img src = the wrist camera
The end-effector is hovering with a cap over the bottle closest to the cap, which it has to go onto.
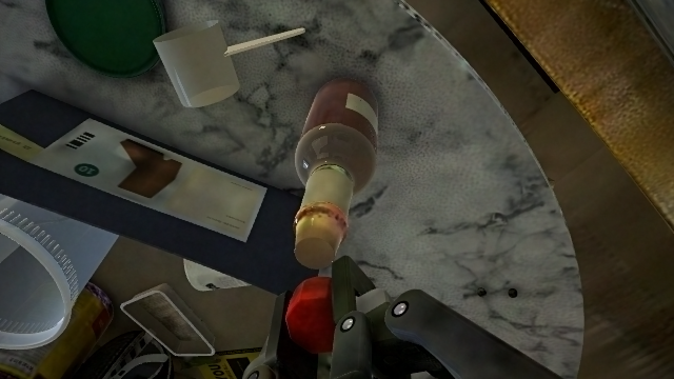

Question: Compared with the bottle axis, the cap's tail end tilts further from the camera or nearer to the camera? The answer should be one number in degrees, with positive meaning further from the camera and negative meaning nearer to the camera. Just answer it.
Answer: -12.2
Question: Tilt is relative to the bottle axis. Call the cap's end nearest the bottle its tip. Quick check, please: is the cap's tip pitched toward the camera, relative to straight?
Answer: No
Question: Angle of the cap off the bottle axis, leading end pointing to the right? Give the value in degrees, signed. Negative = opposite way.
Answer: -0.2
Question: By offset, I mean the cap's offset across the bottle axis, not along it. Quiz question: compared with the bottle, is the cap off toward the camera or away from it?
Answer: Away from it
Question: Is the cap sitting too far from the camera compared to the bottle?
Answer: Yes
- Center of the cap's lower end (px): [322, 303]
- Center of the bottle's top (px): [314, 253]
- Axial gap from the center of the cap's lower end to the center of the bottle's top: 0.027 m
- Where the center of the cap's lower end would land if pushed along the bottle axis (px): [330, 259]
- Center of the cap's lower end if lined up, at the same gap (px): [304, 297]
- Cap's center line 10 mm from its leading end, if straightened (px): [319, 323]
